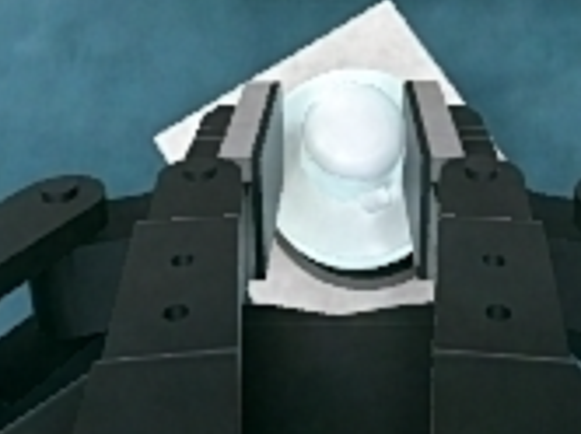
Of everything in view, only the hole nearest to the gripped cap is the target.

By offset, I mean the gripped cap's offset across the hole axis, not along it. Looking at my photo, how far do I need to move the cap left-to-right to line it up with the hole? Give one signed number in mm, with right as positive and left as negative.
+2.3 mm

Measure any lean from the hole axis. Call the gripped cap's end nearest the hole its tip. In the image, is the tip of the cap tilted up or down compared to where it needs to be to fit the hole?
down

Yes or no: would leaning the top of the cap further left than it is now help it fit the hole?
no

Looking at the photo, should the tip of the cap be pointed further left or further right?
It should be pointed further left.
